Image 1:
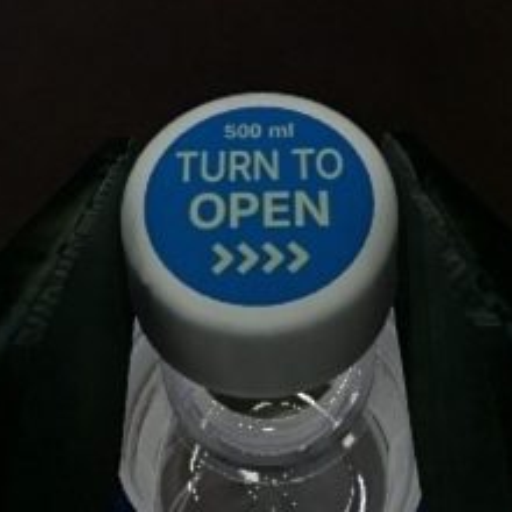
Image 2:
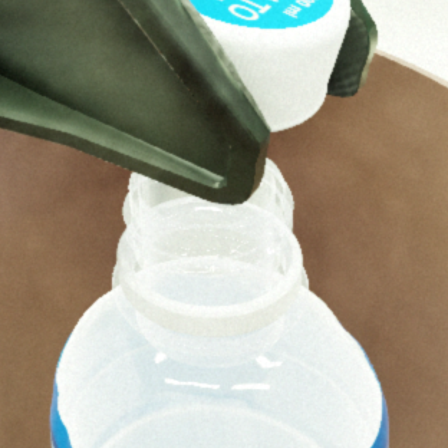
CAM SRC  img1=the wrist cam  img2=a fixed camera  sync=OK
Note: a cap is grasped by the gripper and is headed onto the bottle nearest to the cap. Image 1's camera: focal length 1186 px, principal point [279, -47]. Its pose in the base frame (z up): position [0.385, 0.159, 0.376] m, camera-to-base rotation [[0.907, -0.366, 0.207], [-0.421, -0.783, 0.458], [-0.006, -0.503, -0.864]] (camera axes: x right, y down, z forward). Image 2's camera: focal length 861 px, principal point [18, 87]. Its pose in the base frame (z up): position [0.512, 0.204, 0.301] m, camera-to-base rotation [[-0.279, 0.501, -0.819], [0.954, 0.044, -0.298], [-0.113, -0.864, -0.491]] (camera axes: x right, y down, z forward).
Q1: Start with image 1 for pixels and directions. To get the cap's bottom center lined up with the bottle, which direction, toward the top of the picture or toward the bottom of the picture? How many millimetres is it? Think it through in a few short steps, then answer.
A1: Bottom at [263, 268], bottle at [267, 331]
Gap along the axis ≈ 21.8 mm
Pushed straight on, it lands at [266, 313]
Its miss has a component of 17.2 px toward the top of the picture
Scale that way ≈ 7.73 px/mm
Offset = 17.2 / 7.73 = 2.2 mm
=> Down, 2.2 mm
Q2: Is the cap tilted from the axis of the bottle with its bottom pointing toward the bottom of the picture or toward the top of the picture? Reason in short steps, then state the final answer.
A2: Bottom at [263, 268]
10 mm back along its center line: [260, 223]
If it were straight, that would be at [261, 243]
The difference has a component of 20.9 px toward the top of the picture
At about 8.95 px/mm, that's 20.9 / 8.95 = 2.3 mm
Its upper end leans asin(2.3 / 10) = 13° that way, so its bottom points toward the bottom of the picture
=> Down
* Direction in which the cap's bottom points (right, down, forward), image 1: [0.02, 0.69, 0.72]
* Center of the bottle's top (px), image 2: [205, 181]
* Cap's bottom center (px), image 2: [218, 65]
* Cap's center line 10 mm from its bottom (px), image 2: [233, 8]
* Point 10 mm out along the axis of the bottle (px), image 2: [205, 129]
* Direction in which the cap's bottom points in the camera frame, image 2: [-0.07, 0.79, 0.61]
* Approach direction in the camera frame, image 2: [0.11, 0.86, 0.49]
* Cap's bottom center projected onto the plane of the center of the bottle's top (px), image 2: [218, 184]
